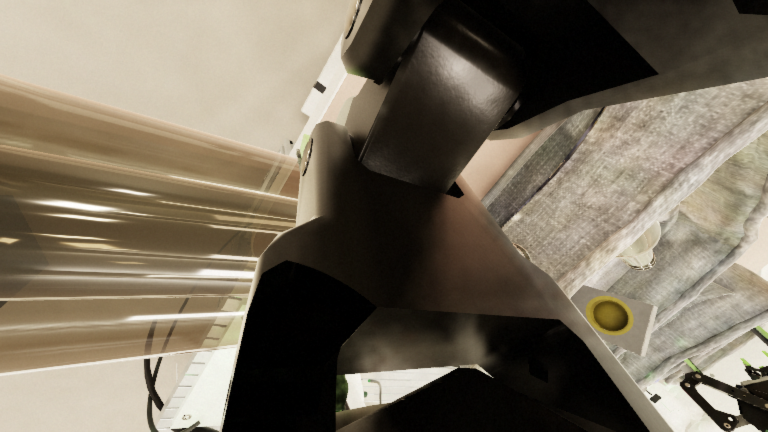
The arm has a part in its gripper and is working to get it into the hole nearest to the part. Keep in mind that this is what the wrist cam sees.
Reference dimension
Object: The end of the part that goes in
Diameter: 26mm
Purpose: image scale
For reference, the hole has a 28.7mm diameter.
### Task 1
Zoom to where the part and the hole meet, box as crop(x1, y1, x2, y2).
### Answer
crop(480, 190, 680, 390)
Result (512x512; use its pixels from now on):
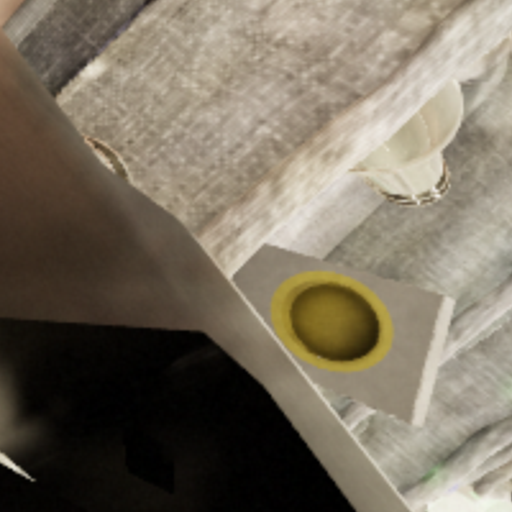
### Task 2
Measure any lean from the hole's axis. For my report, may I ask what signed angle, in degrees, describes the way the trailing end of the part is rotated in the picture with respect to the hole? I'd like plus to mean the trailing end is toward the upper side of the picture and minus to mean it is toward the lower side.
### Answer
-9.3°
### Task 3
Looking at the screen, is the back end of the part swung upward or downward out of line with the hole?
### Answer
downward
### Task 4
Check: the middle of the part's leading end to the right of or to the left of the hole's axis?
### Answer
right
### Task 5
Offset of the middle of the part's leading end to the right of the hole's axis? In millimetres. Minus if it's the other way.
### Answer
5
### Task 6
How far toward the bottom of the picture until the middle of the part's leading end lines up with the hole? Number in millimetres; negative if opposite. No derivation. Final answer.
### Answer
6
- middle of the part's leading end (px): x=79, y=192
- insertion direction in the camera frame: [0.78, 0.32, 0.53]
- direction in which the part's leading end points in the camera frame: [0.81, 0.16, 0.56]
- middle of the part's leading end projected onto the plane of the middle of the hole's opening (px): x=335, y=302
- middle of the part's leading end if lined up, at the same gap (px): x=67, y=222
